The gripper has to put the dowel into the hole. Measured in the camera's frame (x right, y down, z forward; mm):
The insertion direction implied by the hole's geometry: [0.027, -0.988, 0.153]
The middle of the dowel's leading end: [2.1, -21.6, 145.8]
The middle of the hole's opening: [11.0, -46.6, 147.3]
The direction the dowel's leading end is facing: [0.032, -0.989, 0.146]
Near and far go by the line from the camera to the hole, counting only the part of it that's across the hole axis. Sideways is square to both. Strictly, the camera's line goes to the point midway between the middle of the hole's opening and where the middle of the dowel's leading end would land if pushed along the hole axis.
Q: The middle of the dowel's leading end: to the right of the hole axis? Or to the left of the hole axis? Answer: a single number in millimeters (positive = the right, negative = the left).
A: -8.3
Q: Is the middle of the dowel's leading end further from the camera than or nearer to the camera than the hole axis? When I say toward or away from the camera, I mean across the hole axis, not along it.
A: Further
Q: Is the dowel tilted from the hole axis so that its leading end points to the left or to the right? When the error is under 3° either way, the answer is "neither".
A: neither
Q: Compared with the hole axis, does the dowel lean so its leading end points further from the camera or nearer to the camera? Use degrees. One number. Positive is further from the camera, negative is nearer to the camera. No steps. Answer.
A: 0
